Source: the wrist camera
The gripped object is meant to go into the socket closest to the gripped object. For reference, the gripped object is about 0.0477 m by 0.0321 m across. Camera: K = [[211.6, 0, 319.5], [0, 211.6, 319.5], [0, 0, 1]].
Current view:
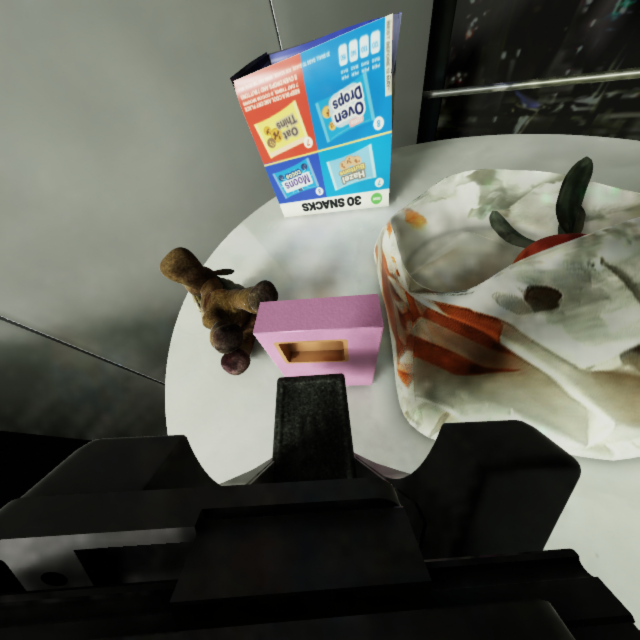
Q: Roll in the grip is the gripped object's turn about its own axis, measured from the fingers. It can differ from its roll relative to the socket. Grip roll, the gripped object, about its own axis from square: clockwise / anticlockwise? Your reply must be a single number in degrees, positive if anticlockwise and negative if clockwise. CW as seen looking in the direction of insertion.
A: 4

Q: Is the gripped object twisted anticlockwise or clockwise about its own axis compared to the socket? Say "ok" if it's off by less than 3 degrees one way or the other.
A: clockwise
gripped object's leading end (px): (312, 381)
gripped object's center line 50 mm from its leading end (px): (314, 459)
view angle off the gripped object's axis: 72 degrees
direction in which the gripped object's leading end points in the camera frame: [-0.05, -0.82, 0.56]
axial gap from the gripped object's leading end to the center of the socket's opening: 24.6 mm
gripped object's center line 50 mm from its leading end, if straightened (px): (308, 460)
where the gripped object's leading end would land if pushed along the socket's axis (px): (313, 352)
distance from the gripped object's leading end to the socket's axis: 0.3 mm
